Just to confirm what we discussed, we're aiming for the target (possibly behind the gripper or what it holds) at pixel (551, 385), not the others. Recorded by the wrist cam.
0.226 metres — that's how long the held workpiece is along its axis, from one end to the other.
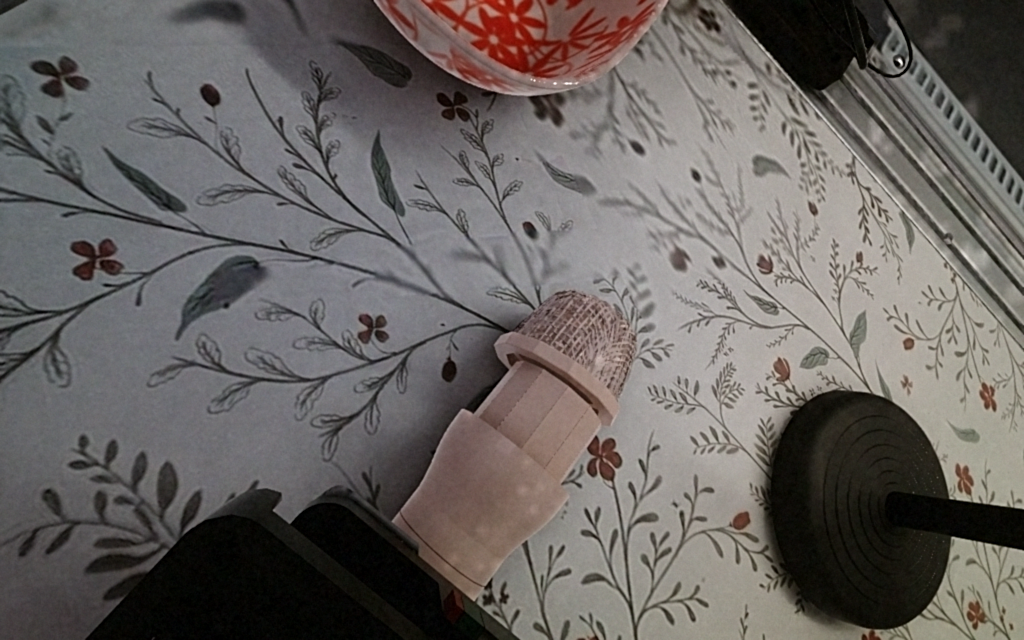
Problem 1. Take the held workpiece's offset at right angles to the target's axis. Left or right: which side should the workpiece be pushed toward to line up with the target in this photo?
left

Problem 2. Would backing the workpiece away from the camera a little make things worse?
No

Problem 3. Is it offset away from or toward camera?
Toward

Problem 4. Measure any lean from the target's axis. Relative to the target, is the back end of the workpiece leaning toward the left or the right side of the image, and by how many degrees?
Toward the left side, 4 degrees

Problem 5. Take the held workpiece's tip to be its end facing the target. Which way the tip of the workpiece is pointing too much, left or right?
It points too much to the right.

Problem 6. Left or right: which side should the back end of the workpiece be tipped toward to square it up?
Right
